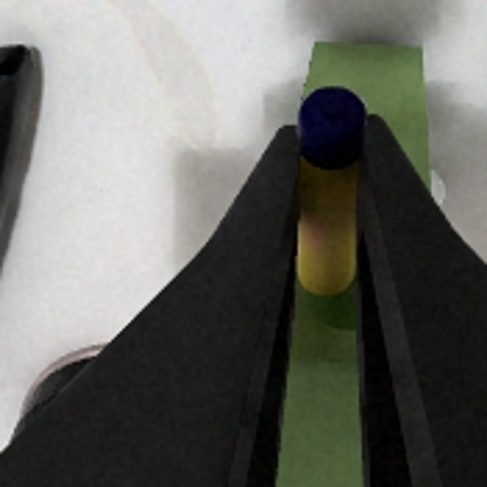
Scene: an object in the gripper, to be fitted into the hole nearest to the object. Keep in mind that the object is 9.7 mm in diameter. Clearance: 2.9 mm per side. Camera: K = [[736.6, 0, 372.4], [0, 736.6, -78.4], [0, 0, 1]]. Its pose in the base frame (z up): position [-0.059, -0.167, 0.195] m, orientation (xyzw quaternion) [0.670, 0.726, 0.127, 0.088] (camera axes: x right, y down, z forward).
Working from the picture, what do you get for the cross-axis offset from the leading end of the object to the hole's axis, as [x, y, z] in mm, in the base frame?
[-0.2, 4.1, 0.9]
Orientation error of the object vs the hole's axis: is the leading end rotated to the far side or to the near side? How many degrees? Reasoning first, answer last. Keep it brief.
If it were straight, the object would be seen about 47° from end-on
It's seen about 29° from end-on
Its rear end leans 47 - 29 = 18° to the near side, so its leading end points to the far side
So: far side, 18°
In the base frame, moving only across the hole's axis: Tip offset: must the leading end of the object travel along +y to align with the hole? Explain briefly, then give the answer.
Move right ≈ 4.1 mm, along [-0.05, 1.00, 0.01]
Move to the far side ≈ -0.8 mm, along [0.00, 0.01, -1.00]
y: 4.1 × 1.0 + -0.8 × 0.01 = 4.1 mm
So: yes
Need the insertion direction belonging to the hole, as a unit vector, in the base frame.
[1.00, 0.05, 0.00]
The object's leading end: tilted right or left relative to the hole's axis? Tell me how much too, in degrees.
left, 1°
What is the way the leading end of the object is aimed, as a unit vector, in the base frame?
[0.95, 0.04, -0.31]
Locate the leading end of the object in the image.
(326, 269)
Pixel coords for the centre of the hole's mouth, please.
(349, 292)
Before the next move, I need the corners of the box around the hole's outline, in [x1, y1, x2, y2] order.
[304, 259, 395, 330]
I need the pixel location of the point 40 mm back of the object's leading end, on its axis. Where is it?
(332, 113)
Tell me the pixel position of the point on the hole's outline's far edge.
(349, 259)
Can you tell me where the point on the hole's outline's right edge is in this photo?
(395, 292)
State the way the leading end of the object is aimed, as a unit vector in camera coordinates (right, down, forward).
[-0.06, 0.81, 0.58]
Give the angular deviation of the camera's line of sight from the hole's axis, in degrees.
46°
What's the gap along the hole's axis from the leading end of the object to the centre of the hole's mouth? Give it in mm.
4.1 mm
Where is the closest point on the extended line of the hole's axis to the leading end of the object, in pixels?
(350, 273)
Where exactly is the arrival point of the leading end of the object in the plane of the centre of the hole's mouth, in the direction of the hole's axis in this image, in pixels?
(325, 288)
